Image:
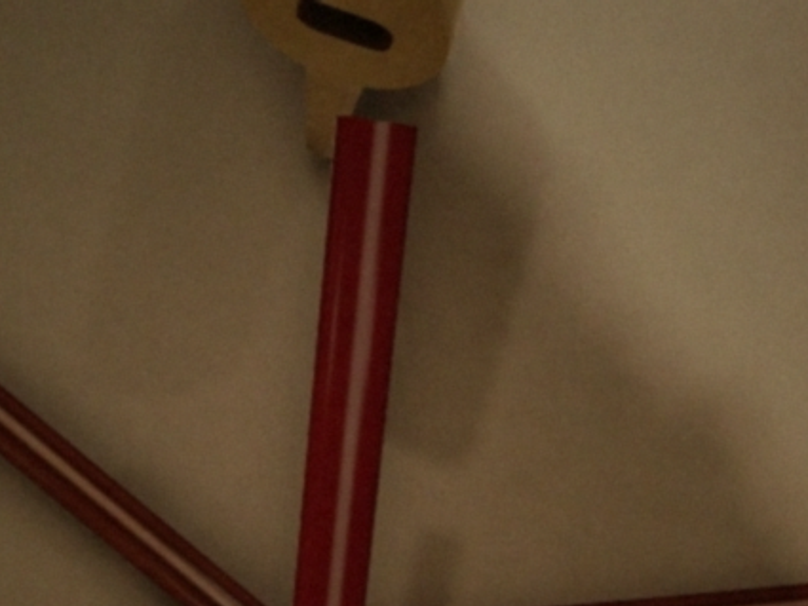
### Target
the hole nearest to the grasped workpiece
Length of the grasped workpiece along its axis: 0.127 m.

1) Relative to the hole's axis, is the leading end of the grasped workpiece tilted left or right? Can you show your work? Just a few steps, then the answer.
Leading end at (377, 123)
30 mm back along its center line: (337, 518)
If it were straight, that would be at (271, 518)
The difference has a component of 68.1 px right
At about 12.85 px/mm, that's 68.1 / 12.85 = 5.3 mm
Its back end leans asin(5.3 / 30) = 10° that way, so its leading end points left
Answer: Left
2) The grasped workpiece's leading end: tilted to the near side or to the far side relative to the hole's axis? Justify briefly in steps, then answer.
If it were straight, the grasped workpiece would be seen about 66° from end-on
It's seen about 74° from end-on
Its back end leans 74 - 66 = 8° to the far side, so its leading end points to the near side
Answer: Near side
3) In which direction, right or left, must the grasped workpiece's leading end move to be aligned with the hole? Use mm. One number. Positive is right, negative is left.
-4.4
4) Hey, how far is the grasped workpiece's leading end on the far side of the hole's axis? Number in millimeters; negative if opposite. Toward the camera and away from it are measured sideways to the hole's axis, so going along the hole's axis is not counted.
-7.8
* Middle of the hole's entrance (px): (344, 26)
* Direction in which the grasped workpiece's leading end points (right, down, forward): [0.10, -0.98, -0.17]
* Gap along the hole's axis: 10.3 mm
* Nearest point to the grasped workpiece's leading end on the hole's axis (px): (312, 146)
